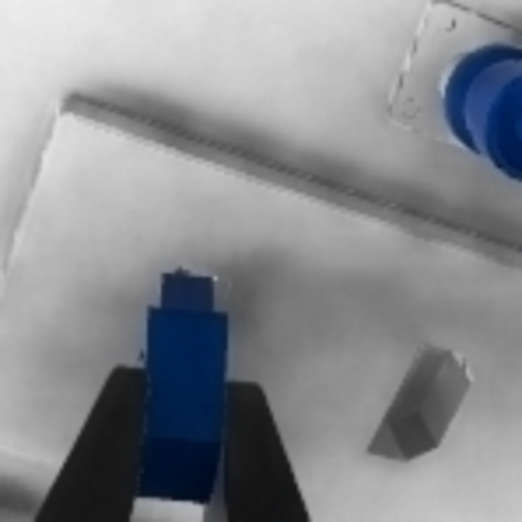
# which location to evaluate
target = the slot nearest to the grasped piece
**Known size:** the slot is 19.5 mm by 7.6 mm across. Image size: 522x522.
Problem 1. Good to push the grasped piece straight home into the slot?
Not yet. Tilt the grasped piece's rear end 4° right and 9° closer to the camera, pivoting on its leading end. Twist it 15° clockwise, as seen from its rear end. Shift the grasped piece 2 mm farther from the camera. Then push it straight in.

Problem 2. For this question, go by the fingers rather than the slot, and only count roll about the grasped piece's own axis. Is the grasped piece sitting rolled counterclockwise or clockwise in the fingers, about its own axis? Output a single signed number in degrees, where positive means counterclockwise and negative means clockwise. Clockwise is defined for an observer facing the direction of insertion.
2

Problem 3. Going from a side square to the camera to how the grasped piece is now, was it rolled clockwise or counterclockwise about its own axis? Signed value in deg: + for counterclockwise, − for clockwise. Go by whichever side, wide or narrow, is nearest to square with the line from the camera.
-5

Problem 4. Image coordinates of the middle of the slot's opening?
(178, 338)

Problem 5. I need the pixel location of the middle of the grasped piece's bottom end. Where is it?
(180, 333)

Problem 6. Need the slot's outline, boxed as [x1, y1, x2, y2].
[126, 266, 231, 405]

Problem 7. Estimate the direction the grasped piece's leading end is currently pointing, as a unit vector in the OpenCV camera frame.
[0.01, -0.34, 0.94]

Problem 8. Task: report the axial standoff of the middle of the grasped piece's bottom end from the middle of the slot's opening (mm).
2

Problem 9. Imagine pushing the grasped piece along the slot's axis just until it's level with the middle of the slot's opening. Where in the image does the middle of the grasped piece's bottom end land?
(179, 325)

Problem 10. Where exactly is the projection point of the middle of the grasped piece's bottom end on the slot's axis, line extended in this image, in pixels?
(179, 346)

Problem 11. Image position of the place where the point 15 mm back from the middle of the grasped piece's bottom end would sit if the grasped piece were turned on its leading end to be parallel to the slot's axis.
(186, 389)
